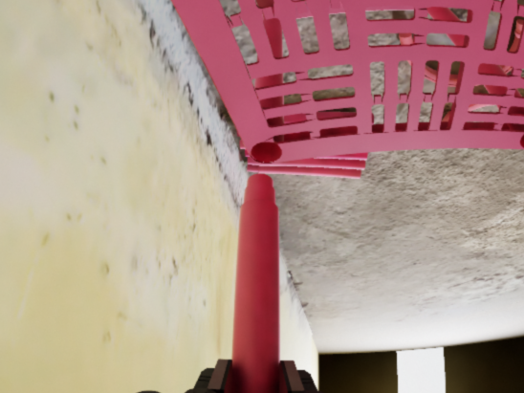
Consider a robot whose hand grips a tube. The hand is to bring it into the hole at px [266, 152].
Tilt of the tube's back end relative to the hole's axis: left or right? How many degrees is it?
right, 1°

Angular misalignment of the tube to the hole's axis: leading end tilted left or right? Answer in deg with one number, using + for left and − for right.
1

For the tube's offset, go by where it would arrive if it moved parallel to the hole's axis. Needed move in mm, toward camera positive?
9 mm

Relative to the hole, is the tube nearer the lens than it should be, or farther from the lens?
Farther

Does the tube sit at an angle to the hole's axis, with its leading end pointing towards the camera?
no

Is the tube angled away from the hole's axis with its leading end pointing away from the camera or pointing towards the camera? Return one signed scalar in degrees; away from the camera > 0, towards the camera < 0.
5

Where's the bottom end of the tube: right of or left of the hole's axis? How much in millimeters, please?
left, 4 mm
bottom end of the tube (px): (260, 182)
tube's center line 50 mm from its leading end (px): (258, 245)
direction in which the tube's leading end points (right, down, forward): [0.01, -0.90, 0.44]
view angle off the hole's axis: 47°
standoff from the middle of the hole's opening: 20 mm
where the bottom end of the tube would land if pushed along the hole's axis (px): (261, 160)
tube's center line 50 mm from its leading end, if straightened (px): (257, 248)
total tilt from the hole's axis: 5°
